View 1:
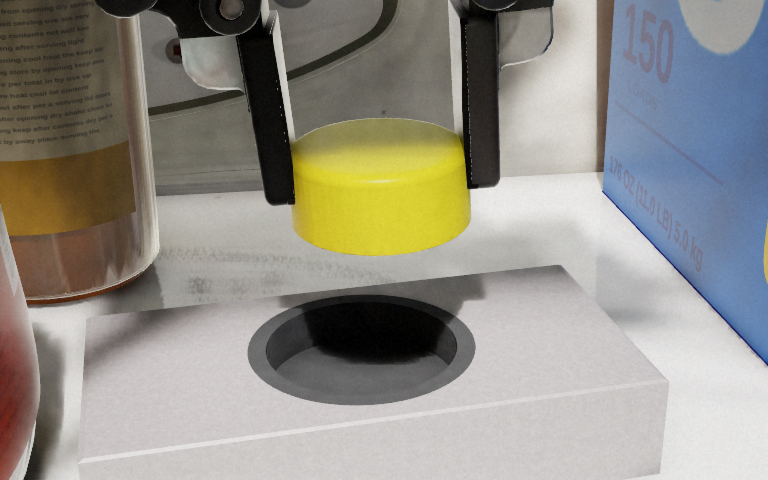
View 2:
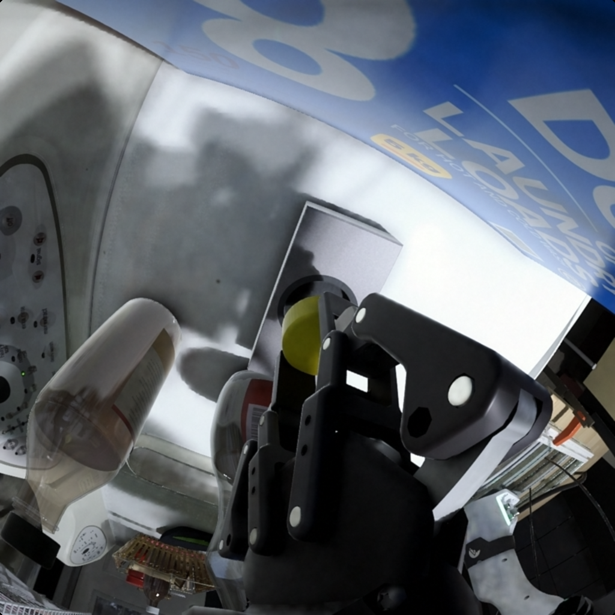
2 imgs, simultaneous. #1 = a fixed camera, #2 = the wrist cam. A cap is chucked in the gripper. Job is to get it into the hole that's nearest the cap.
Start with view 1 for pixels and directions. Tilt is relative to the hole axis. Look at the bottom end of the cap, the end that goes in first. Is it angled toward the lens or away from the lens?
away
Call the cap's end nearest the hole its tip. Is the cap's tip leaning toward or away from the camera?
It's leaning away from the camera.
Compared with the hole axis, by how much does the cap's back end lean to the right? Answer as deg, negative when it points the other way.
-1
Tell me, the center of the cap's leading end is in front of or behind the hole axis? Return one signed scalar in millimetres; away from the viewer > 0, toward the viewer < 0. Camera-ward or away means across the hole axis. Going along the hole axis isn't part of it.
4.1
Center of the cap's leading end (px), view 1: (381, 217)
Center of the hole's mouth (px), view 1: (361, 344)
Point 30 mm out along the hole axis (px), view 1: (358, 223)
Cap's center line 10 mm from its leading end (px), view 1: (379, 175)
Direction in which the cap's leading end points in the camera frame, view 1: [0.03, 0.90, 0.43]
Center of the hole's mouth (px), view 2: (318, 312)
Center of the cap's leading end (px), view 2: (319, 328)
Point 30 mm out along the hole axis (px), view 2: (320, 338)
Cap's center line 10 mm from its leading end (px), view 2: (320, 338)
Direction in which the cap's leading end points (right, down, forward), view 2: [-0.03, -0.49, 0.87]
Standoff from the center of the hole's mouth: 29.6 mm
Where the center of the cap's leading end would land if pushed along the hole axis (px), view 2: (317, 303)
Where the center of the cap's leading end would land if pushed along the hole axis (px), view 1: (383, 335)
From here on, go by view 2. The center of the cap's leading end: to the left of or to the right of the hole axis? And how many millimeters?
0.2 mm left
